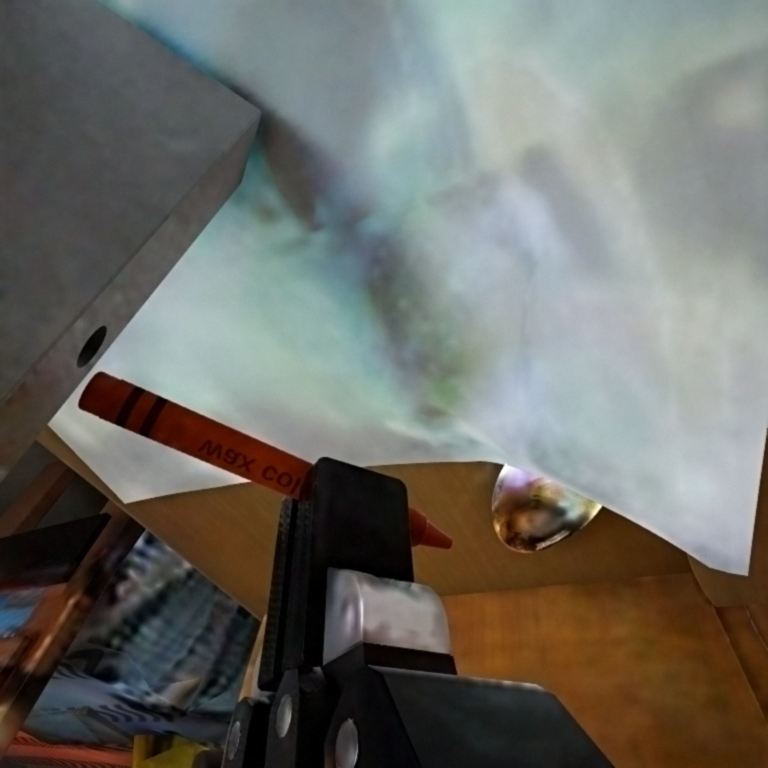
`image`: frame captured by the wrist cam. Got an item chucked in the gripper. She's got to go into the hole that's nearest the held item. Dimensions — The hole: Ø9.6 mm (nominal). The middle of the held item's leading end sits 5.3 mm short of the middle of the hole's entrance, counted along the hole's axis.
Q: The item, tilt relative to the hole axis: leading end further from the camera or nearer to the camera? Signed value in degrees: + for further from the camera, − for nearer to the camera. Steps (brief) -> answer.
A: Leading end at [88, 389]
50 mm back along its center line: [328, 491]
If it were straight, that would be at [326, 502]
The difference has a component of 2.5 px further from the camera
At about 1.15 px/mm, that's 2.5 / 1.15 = 2.2 mm
Its back end leans asin(2.2 / 50) = 3° that way, so its leading end points nearer to the camera
Final answer: -3

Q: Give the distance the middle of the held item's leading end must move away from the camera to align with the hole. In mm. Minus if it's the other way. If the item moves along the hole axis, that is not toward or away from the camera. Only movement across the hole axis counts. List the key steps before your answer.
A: Leading end at [88, 389], hole at [92, 346]
Gap along the axis ≈ 5.3 mm
Pushed straight in, it lands at [59, 375]
Its miss has a component of 11.6 px nearer to the camera
Scale that way ≈ 1.64 px/mm
Offset = 11.6 / 1.64 = 7.1 mm
Final answer: 7.1

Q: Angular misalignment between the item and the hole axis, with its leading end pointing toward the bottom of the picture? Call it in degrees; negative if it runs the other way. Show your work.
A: Leading end at [88, 389]
50 mm back along its center line: [328, 491]
If it were straight, that would be at [326, 502]
The difference has a component of 10.0 px toward the top of the picture
At about 4.88 px/mm, that's 10.0 / 4.88 = 2.0 mm
Its back end leans asin(2.0 / 50) = 2° that way, so its leading end points toward the bottom of the picture
Final answer: 2
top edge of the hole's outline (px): [105, 326]
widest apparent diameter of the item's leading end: 44 px
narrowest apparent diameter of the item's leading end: 9 px
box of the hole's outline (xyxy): [76, 325, 106, 367]
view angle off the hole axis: 75°
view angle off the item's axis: 79°
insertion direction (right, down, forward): [-0.85, -0.48, -0.24]
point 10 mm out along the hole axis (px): [140, 371]
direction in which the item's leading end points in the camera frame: [-0.85, -0.44, -0.29]
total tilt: 3°
